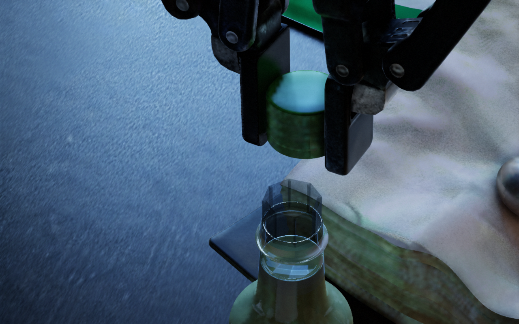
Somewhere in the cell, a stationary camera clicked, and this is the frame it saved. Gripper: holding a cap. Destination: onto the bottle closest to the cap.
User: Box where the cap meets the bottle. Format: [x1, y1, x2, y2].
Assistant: [190, 60, 400, 270]
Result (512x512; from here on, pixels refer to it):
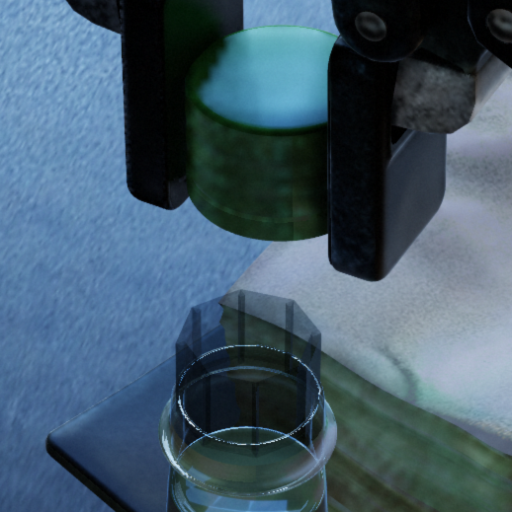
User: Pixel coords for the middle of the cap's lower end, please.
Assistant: (281, 183)
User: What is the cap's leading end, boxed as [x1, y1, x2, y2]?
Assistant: [186, 127, 377, 242]
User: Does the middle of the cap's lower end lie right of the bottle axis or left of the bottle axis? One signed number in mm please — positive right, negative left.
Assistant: 4.2
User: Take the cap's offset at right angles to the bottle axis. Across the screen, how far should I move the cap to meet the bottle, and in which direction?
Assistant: 4.2 mm to the left
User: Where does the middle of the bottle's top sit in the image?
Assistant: (249, 338)
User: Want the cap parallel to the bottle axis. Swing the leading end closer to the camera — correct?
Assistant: No
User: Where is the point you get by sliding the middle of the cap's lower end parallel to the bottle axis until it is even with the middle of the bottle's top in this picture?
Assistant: (279, 342)
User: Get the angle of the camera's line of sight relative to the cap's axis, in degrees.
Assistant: 53°
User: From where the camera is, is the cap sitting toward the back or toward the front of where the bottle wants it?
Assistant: front
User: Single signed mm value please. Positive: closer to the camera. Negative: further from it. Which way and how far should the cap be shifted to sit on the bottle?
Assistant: -0.8
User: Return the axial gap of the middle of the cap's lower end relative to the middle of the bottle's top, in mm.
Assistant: 29.7 mm
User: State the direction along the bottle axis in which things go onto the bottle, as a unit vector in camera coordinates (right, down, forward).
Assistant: [0.01, 0.74, 0.67]
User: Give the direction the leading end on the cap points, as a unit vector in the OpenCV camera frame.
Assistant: [0.03, 0.78, 0.62]
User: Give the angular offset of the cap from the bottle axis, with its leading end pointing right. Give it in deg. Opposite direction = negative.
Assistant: 1
